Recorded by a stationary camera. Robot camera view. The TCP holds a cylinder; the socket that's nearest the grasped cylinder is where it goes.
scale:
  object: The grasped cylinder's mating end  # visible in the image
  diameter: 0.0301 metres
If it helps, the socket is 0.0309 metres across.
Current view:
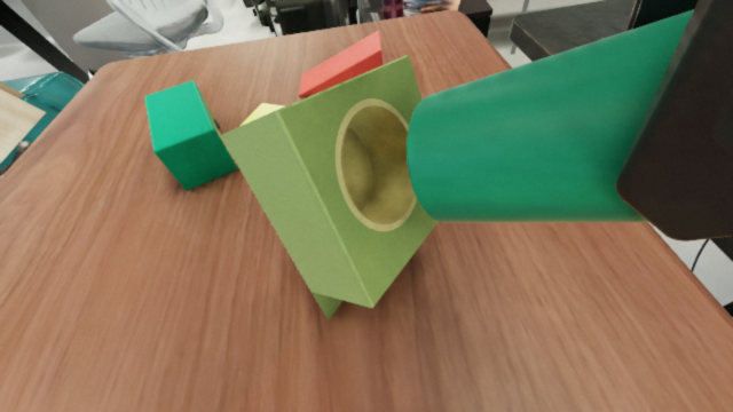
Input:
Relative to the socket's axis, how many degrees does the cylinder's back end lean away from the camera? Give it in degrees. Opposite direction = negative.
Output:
0.8

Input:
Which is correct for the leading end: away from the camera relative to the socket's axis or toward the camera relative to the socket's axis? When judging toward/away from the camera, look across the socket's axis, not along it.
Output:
Away

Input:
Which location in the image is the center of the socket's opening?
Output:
[384, 165]

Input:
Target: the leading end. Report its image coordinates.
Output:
[440, 159]

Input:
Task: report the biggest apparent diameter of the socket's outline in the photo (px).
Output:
120 px

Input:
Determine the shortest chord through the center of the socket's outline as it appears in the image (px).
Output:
75 px

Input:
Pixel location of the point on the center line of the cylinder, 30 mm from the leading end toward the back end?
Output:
[598, 138]

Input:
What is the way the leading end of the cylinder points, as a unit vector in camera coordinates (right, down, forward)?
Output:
[-0.74, 0.02, 0.67]

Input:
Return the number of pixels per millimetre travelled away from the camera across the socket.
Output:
2.4

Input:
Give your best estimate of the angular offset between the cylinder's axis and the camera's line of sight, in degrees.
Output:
62.2 degrees

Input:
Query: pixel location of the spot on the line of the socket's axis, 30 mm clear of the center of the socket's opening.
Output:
[503, 148]

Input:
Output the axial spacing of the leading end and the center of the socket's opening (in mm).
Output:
15 mm

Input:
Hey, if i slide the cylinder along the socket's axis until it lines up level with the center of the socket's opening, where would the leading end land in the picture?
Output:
[391, 166]
